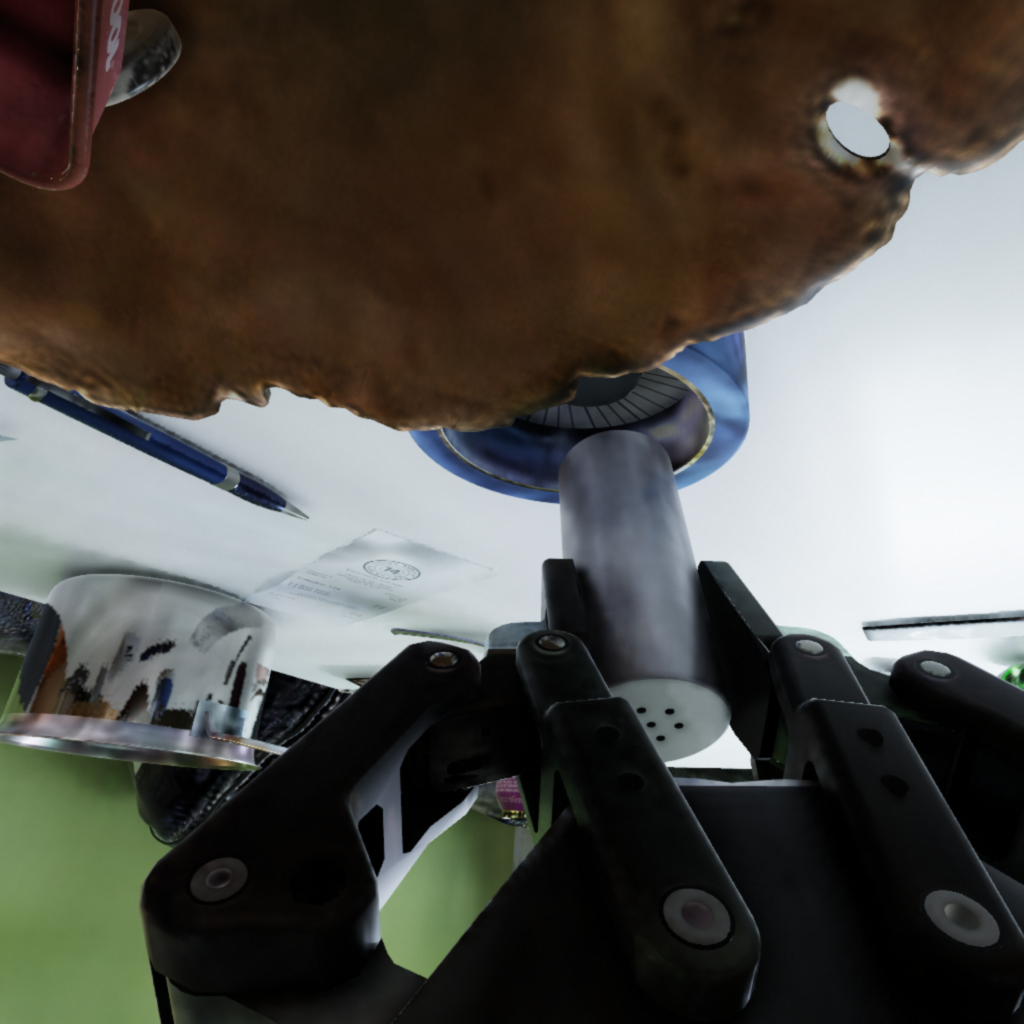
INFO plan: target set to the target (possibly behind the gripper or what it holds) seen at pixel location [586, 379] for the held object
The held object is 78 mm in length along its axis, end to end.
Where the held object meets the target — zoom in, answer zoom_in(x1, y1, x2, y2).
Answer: zoom_in(330, 270, 900, 840)
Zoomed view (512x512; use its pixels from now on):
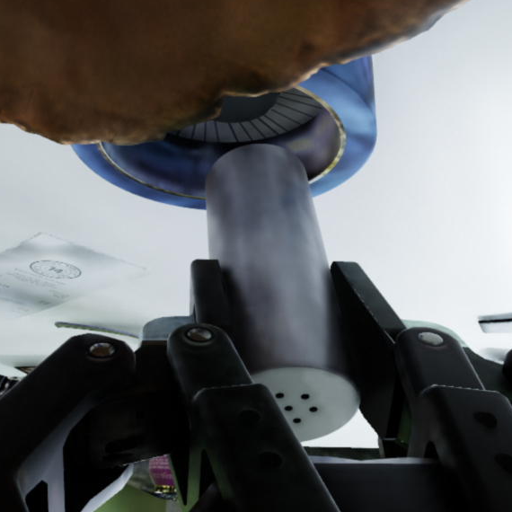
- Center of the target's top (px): (230, 98)
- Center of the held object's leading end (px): (255, 185)
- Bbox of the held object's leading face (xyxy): [205, 143, 307, 222]
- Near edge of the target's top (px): (230, 68)
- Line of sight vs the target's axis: 55°
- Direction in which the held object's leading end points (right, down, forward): [0.02, -0.66, 0.75]
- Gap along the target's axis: 25.0 mm
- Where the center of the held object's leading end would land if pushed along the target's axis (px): (257, 117)
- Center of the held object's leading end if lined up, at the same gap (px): (227, 168)
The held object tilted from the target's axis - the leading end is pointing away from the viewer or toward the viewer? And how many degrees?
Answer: Away, 24°
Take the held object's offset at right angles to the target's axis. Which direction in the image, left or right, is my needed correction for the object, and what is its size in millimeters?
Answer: Left, 8.9 mm
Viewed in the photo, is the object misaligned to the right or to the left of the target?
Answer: Right
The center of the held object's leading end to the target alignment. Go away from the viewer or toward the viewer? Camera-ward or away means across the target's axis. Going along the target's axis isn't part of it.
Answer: Toward
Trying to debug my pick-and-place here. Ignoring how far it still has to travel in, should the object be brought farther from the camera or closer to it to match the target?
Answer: Closer
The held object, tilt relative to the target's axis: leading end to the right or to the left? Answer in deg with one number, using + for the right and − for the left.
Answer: -6
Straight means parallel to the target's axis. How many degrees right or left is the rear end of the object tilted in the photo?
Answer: 6° right.
